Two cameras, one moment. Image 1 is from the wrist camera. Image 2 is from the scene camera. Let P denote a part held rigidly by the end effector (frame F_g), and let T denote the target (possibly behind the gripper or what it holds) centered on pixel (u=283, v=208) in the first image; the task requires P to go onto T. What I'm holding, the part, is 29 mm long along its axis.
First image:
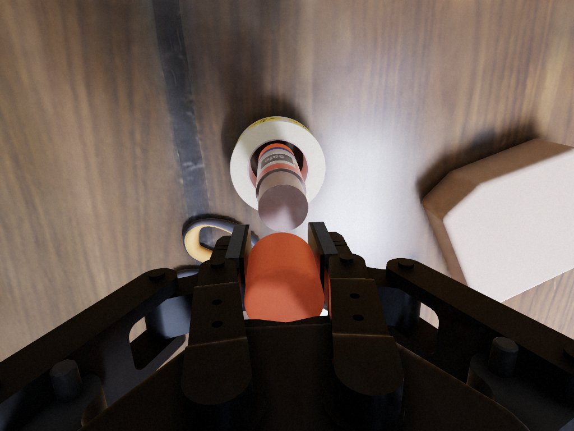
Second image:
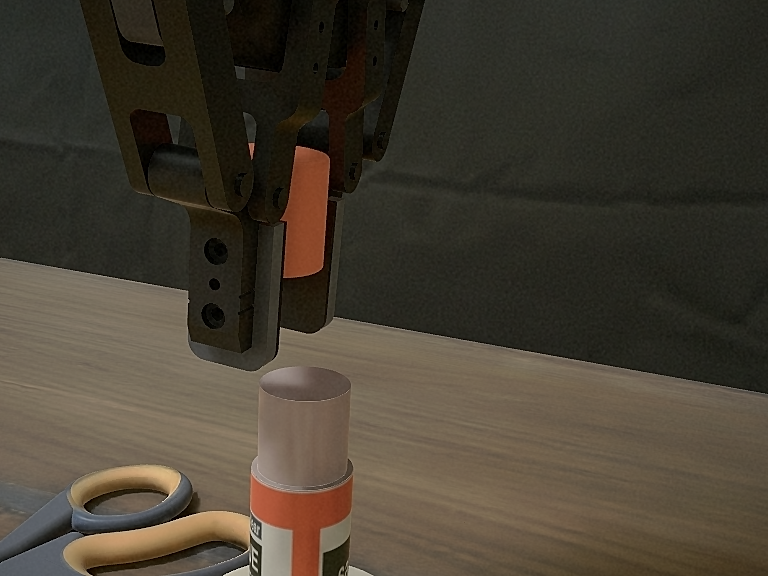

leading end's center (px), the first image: (281, 263)
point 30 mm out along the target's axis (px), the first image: (286, 235)
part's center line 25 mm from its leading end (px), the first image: (284, 297)
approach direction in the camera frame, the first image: [-0.06, -0.37, 0.93]
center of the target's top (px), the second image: (305, 382)
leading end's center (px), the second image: (270, 262)
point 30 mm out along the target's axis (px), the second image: (308, 271)
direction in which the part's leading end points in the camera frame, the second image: [-0.09, 0.95, 0.30]
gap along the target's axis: 0.030 m
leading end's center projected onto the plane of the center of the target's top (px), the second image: (268, 371)
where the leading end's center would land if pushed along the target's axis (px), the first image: (278, 232)
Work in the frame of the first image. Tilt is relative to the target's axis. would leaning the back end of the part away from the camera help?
yes
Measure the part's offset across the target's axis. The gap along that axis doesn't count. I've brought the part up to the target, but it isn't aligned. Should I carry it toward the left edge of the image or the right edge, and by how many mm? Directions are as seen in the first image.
The right edge, 3 mm
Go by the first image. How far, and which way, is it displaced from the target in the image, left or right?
3 mm left
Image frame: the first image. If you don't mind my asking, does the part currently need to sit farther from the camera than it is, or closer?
closer
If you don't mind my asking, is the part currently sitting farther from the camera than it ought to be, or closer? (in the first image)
farther
